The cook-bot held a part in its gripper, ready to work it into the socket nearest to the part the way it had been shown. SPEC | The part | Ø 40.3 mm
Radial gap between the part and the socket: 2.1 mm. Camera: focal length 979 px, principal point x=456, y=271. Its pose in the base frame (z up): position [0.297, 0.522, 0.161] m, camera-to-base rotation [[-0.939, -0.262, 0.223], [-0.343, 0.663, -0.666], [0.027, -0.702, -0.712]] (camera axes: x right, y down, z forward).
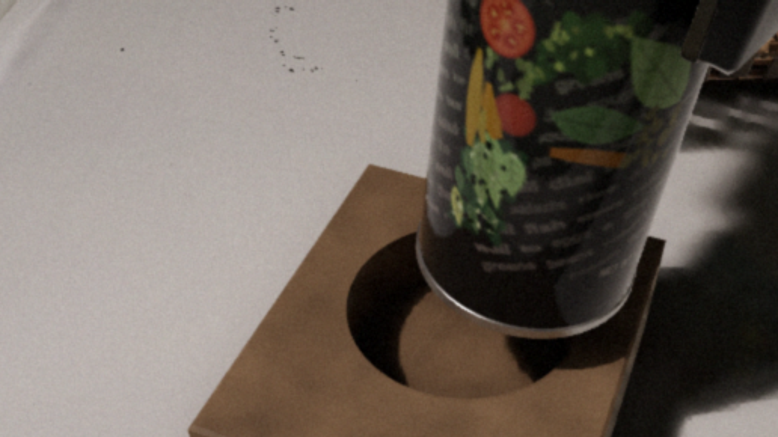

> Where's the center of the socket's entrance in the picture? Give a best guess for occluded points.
x=463, y=304

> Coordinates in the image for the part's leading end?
x=525, y=254

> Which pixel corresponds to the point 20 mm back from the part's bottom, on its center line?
x=544, y=172

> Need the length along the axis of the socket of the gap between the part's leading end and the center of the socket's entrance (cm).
1.17

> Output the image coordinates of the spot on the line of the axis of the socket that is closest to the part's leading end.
x=465, y=261

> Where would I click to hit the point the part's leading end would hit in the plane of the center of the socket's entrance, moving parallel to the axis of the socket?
x=520, y=298

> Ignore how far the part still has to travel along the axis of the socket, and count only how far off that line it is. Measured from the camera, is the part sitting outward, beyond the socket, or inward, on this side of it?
Outward

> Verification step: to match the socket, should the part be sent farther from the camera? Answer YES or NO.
NO

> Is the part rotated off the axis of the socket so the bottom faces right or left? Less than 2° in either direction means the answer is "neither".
Left

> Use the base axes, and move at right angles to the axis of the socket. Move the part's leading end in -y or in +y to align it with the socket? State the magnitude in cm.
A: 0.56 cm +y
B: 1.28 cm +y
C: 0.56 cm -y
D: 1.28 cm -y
A

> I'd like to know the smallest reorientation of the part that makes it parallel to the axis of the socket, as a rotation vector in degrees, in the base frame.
[0, 5, 0]

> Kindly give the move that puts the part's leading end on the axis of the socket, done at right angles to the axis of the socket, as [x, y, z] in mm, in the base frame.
[9.6, 5.6, 0.0]

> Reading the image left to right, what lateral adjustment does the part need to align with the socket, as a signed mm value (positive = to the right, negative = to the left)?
-10.7 mm

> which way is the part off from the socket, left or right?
right

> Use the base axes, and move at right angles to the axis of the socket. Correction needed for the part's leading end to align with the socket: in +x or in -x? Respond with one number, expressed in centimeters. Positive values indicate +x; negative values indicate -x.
0.96
